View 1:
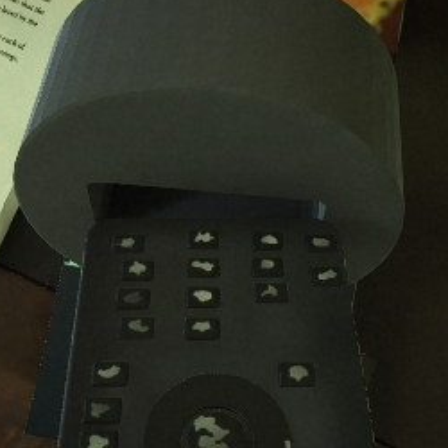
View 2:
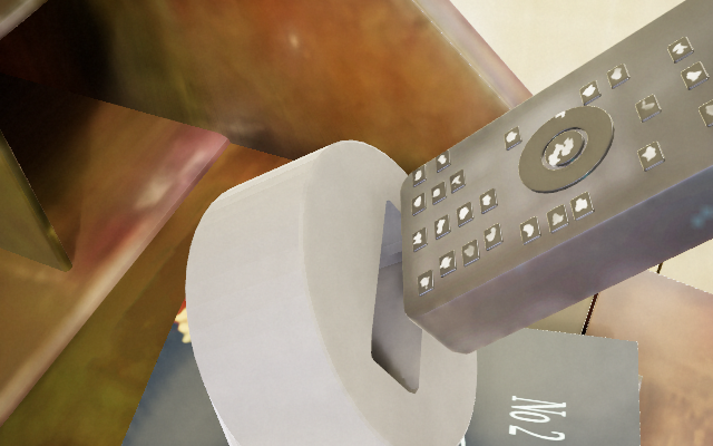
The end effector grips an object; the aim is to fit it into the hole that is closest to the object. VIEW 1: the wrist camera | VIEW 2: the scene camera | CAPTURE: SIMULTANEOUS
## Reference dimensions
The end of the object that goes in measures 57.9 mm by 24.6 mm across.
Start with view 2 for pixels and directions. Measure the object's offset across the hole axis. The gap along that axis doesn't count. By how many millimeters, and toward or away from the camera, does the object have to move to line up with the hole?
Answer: 1.6 mm away from the camera.

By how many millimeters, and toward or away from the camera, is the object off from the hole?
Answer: 1.6 mm toward the camera.

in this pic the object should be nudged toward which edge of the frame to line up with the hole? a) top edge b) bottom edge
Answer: b

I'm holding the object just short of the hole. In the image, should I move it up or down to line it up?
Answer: down

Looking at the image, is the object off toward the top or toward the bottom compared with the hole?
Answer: It's off toward the top of the image.

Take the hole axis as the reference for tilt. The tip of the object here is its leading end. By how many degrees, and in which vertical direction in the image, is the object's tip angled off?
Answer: 10° down

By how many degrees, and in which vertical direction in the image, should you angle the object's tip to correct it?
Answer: 10° up
